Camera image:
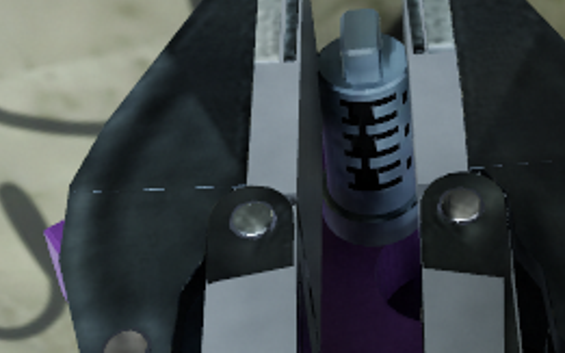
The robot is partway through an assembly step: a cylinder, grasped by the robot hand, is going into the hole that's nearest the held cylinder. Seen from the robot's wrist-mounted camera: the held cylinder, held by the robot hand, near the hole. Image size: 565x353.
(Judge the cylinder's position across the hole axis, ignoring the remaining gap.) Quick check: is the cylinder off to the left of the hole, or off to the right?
It's off to the left.
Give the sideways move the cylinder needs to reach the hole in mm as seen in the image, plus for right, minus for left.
+7.6 mm
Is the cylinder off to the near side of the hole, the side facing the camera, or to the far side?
far
